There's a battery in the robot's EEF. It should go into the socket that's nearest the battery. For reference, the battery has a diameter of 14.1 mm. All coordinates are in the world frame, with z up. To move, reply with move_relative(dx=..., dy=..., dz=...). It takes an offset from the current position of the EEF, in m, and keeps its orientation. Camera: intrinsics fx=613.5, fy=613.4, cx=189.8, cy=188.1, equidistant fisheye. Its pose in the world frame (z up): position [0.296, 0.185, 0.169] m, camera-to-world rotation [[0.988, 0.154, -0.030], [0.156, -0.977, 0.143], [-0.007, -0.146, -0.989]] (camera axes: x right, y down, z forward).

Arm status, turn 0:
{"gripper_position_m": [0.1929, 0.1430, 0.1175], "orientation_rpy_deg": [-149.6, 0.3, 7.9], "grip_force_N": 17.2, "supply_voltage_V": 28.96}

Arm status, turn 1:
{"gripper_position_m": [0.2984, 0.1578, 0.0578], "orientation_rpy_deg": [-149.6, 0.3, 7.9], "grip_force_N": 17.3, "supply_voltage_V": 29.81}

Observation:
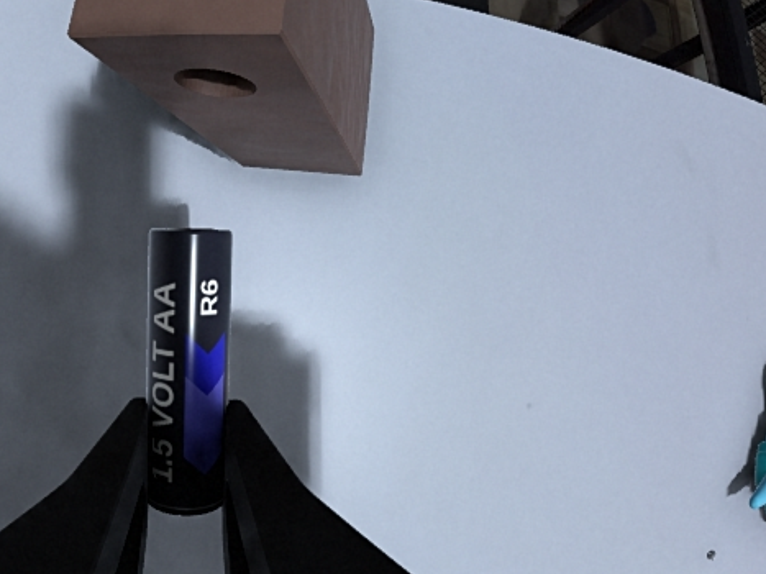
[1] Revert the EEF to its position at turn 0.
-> move_relative(dx=-0.1055, dy=-0.0148, dz=0.0597)

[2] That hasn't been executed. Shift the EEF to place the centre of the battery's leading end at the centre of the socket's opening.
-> move_relative(dx=0.0003, dy=0.0257, dz=0.0002)

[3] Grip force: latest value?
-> 17.3 N
